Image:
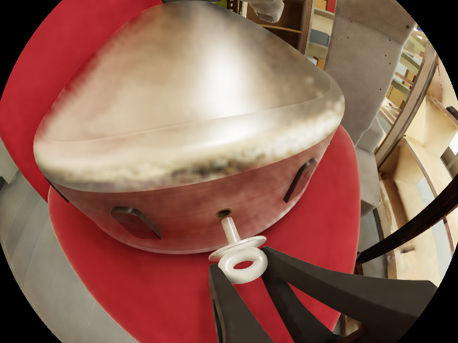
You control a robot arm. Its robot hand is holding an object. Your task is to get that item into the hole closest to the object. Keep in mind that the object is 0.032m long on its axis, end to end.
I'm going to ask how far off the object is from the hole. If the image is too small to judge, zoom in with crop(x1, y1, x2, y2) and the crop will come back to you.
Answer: crop(180, 170, 280, 270)
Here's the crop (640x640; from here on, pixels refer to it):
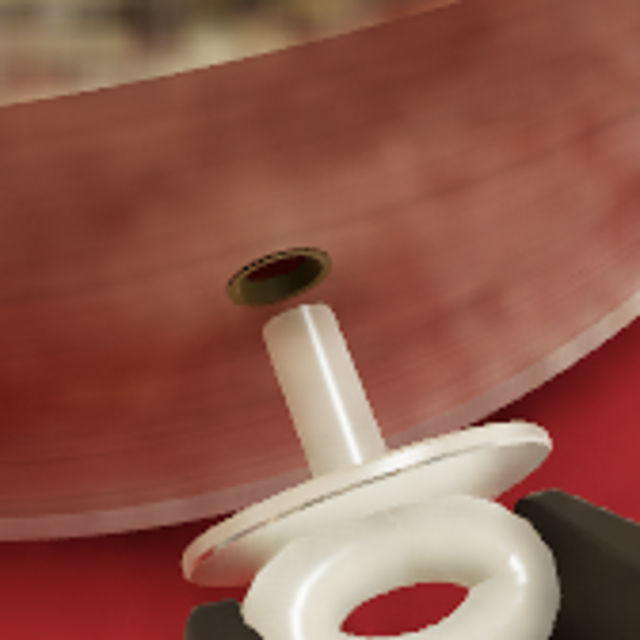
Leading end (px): [296, 321]
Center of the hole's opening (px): [280, 280]
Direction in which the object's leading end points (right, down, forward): [-0.33, -0.73, 0.60]
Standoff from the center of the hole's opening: 1.5 mm
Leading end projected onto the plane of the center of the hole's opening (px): [290, 304]
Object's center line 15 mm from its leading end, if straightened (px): [362, 502]
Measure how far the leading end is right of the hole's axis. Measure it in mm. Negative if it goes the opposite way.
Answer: 0.2
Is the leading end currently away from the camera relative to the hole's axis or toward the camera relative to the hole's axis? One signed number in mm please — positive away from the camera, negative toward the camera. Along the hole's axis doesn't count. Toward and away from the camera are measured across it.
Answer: 4.9
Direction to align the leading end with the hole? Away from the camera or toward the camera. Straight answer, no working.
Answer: Toward
